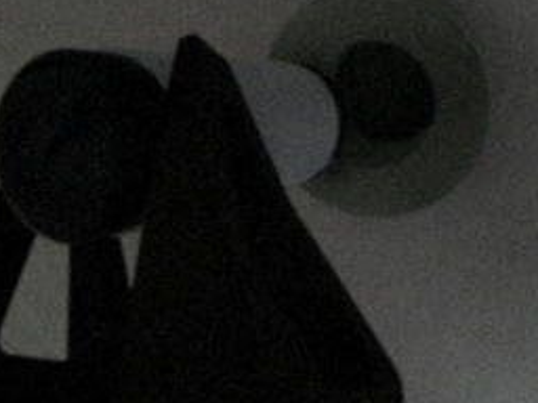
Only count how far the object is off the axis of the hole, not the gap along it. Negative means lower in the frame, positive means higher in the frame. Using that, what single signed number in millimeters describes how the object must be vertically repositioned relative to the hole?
+9 mm

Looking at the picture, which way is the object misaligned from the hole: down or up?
Down

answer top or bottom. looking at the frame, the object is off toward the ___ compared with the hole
bottom

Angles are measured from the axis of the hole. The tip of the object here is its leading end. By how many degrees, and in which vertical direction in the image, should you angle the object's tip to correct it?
10° up

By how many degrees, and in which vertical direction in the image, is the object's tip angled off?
10° down

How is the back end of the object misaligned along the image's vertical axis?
Tilted up

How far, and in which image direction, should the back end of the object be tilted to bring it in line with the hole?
2° to the right

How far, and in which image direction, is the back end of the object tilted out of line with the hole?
2° to the left

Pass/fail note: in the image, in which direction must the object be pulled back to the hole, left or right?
Right

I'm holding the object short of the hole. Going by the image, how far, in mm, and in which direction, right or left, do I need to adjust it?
28 mm, right

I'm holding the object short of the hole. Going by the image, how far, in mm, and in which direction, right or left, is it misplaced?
28 mm, left
